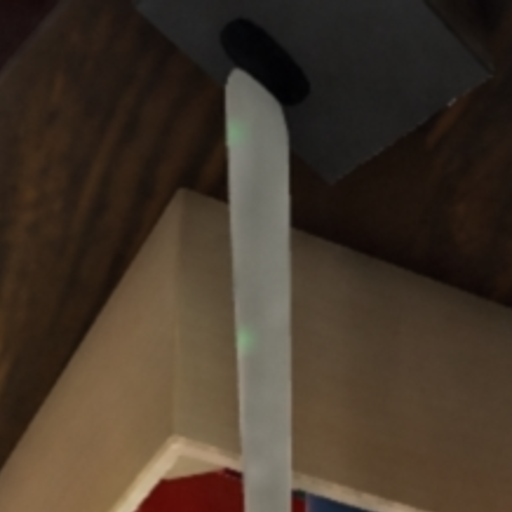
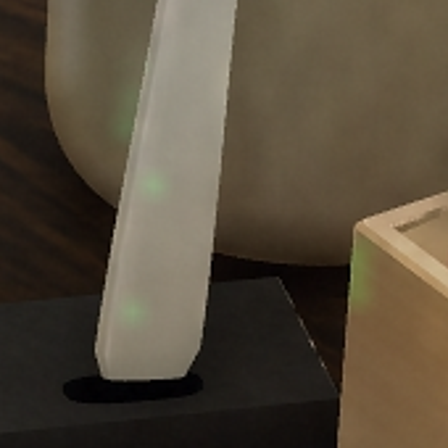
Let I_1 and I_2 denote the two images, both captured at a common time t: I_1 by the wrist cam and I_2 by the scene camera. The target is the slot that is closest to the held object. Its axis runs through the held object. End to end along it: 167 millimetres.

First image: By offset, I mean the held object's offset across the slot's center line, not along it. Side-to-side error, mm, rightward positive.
-1.5 mm

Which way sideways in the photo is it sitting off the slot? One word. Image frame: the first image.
left

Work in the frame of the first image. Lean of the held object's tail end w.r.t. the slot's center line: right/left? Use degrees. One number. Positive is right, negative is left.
+1.0

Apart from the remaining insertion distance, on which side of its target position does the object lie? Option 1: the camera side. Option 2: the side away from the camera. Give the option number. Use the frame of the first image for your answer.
2

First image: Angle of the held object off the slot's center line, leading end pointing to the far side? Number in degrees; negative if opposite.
-4.0

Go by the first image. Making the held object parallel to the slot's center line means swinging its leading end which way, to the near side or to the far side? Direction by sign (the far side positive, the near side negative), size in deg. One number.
+4.0

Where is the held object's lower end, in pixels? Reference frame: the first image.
(256, 90)

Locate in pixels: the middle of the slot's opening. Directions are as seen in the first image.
(265, 63)

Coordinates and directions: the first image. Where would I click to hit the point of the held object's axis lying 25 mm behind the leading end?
(259, 210)

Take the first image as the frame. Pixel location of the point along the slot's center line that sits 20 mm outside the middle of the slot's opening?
(266, 150)

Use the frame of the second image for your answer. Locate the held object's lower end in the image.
(144, 374)

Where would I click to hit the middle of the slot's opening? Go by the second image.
(133, 386)

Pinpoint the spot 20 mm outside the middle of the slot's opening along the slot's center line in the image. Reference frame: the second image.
(139, 264)

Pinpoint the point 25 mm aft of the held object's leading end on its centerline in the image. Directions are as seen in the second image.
(165, 222)

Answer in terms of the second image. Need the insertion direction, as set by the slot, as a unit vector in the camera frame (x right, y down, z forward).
[-0.03, 0.83, 0.56]

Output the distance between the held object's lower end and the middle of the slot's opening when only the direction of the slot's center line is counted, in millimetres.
3.6

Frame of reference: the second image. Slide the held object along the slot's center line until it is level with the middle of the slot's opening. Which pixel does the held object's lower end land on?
(142, 396)

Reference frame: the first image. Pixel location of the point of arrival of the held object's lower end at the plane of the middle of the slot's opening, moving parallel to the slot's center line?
(256, 76)
